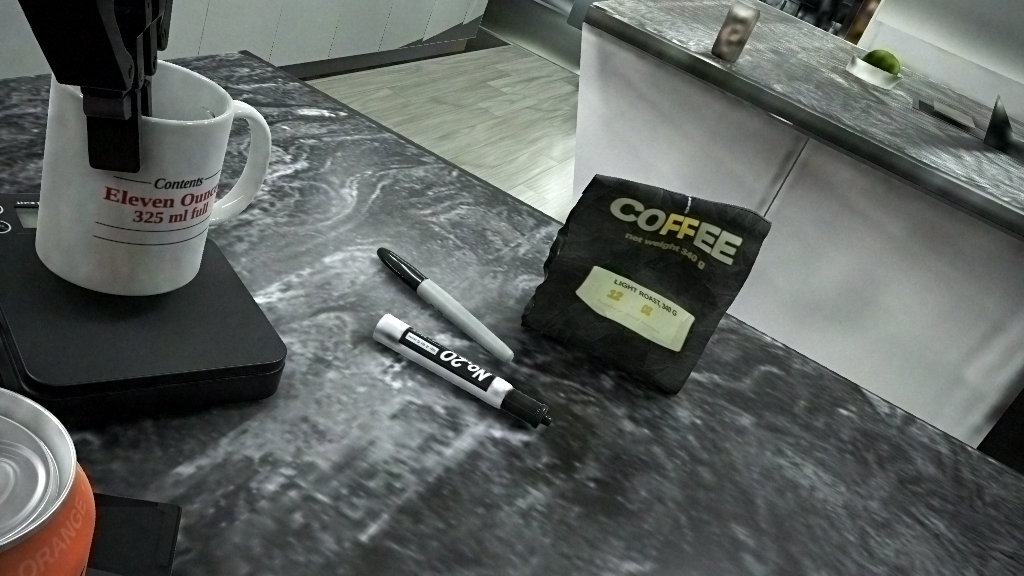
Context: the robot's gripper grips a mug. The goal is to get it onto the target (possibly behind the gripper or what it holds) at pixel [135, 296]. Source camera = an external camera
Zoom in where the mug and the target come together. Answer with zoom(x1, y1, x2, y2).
zoom(0, 0, 550, 550)
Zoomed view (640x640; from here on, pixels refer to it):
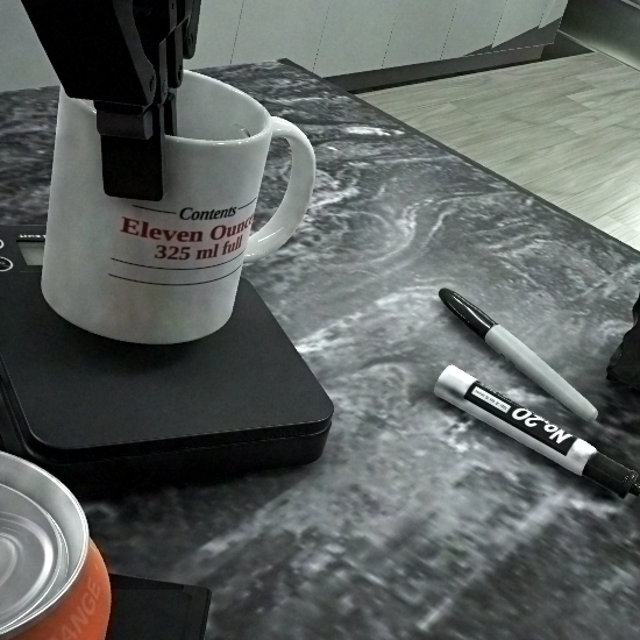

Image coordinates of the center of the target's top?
(157, 345)

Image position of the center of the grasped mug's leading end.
(139, 297)

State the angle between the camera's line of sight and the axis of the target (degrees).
56°

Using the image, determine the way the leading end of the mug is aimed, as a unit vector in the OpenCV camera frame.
[-0.33, 0.83, 0.44]

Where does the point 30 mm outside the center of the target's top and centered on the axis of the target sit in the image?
(168, 289)

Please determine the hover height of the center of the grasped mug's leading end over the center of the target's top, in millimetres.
14.6 mm

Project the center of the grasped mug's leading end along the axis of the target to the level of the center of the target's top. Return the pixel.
(134, 323)

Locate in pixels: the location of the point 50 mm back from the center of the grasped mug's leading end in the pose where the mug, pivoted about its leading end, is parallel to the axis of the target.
(158, 199)

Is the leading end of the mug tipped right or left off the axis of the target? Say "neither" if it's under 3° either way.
neither

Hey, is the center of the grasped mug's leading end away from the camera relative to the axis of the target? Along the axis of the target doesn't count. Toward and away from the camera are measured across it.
Yes

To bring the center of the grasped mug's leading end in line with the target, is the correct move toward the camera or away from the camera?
Toward
